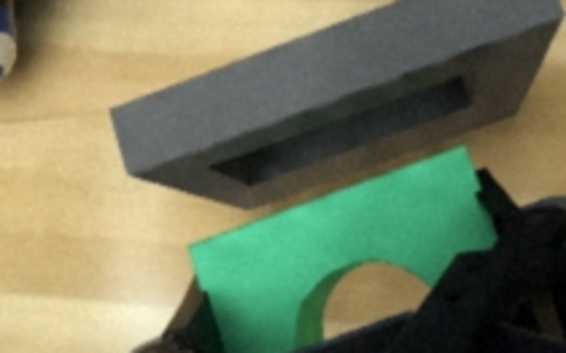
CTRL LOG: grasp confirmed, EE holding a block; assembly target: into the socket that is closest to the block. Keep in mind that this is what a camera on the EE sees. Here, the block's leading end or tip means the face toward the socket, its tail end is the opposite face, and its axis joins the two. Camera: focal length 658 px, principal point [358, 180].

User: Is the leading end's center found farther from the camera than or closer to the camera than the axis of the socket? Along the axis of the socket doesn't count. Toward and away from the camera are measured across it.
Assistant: Closer
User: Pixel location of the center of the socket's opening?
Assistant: [350, 134]
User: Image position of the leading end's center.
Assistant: [335, 201]
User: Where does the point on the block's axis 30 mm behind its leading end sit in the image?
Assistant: [371, 307]
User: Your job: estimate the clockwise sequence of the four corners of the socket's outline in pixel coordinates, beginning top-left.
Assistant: [206, 167], [477, 68], [471, 106], [250, 186]
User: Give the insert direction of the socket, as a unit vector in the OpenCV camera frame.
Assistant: [-0.32, -0.93, 0.17]
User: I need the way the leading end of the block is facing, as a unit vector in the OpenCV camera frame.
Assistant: [-0.33, -0.93, 0.15]
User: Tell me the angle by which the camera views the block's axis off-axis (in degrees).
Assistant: 82 deg
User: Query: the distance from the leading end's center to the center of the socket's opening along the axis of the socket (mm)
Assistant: 20 mm
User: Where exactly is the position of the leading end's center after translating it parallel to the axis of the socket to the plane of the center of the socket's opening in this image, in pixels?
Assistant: [312, 132]
